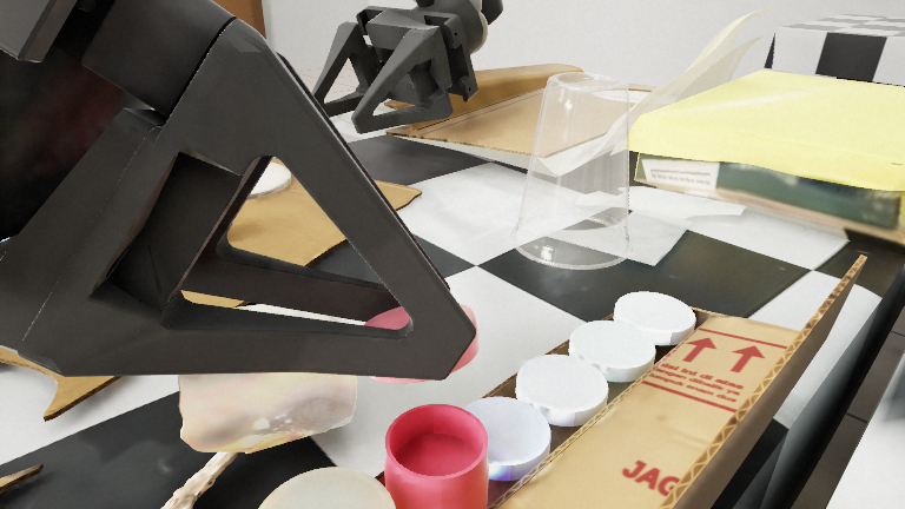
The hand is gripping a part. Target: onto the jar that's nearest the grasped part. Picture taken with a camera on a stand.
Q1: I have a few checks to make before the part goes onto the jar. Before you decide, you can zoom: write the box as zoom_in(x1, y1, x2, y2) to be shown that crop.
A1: zoom_in(300, 259, 550, 509)
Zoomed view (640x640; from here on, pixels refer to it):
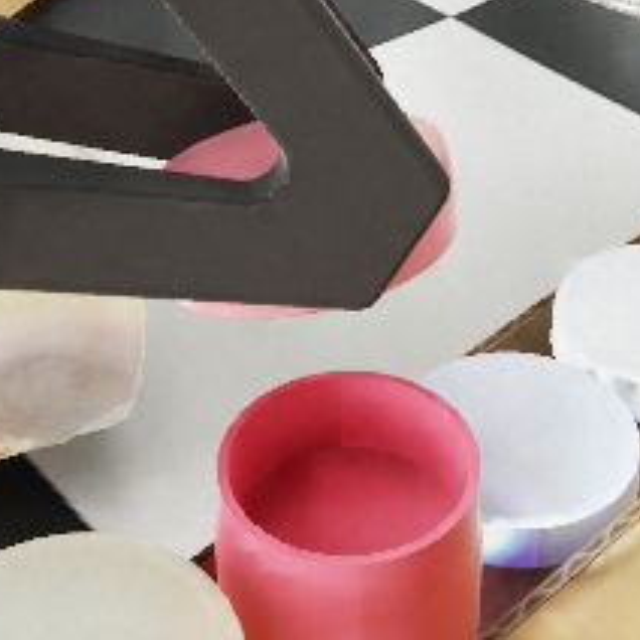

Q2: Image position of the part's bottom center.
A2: [310, 244]

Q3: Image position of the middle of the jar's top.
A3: [349, 459]

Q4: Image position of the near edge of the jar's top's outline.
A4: [351, 565]

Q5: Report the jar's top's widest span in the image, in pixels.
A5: 262

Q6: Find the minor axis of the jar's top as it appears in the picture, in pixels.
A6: 193

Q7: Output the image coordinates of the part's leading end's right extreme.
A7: [459, 219]

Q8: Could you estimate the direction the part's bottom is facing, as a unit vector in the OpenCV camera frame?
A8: [0.16, 0.95, 0.27]

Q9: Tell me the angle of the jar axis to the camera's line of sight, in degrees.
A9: 46

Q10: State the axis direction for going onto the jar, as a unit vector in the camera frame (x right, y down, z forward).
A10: [-0.01, 0.89, 0.45]

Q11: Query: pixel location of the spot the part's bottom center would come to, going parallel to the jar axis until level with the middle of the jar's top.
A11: [311, 346]

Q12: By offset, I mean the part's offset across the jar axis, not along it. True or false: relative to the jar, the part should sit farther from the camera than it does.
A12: False

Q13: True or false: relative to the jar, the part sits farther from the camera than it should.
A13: True

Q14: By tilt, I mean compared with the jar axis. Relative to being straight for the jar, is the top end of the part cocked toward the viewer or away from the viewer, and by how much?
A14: Away from the viewer, 12°

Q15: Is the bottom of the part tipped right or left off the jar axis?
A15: Right

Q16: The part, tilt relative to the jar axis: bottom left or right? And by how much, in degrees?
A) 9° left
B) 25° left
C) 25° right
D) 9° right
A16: D
